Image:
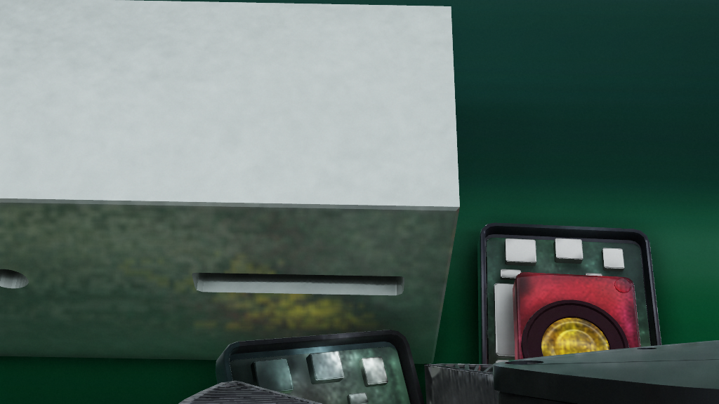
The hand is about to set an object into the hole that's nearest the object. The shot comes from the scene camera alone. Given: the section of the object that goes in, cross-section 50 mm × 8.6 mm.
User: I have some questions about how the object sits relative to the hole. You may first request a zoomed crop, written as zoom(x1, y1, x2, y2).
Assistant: zoom(80, 14, 470, 404)
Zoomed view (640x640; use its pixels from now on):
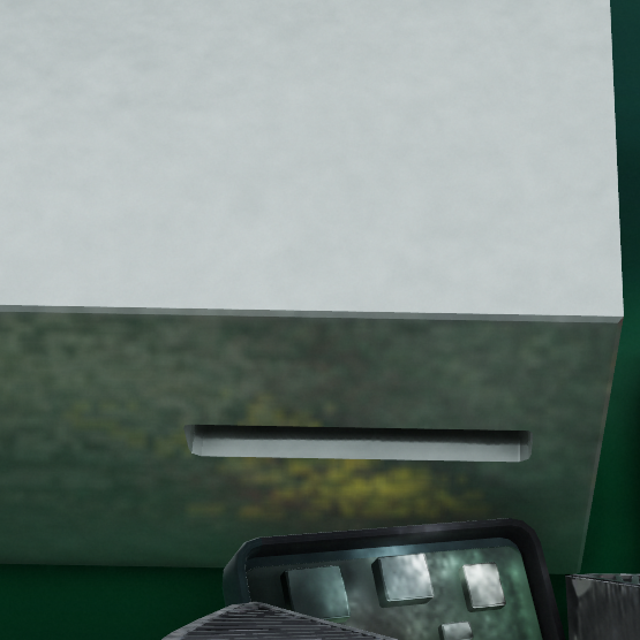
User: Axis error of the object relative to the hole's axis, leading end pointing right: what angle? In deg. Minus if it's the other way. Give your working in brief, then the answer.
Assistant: Leading end at (379, 535)
10 mm back along its center line: (393, 598)
If it were straight, that would be at (376, 597)
The difference has a component of 17.0 px right
At about 6.79 px/mm, that's 17.0 / 6.79 = 2.5 mm
Its tail end leans asin(2.5 / 10) = 14° that way, so its leading end points left
Final answer: -14
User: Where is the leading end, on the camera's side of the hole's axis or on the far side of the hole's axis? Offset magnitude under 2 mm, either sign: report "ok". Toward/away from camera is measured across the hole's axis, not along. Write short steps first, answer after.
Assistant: Leading end at (379, 535), hole at (359, 443)
Gap along the axis ≈ 10.3 mm
Pushed straight in, it lands at (382, 474)
Its miss has a component of 30.1 px away from the camera
Scale that way ≈ 3.08 px/mm
Offset = 30.1 / 3.08 = 9.8 mm
Final answer: Far side
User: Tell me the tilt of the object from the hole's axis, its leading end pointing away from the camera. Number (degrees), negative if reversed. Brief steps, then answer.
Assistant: If it were straight, the object would be seen about 65° from end-on
It's seen about 71° from end-on
Its tail end leans 71 - 65 = 6° away from the camera, so its leading end points towards the camera
Final answer: -6
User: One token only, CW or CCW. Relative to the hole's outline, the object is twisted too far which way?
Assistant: CW
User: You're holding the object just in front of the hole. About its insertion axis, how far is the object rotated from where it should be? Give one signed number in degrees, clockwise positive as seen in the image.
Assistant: +22°
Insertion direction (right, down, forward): [0.02, -0.84, 0.54]
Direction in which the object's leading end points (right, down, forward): [-0.23, -0.88, 0.43]
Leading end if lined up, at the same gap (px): (355, 505)
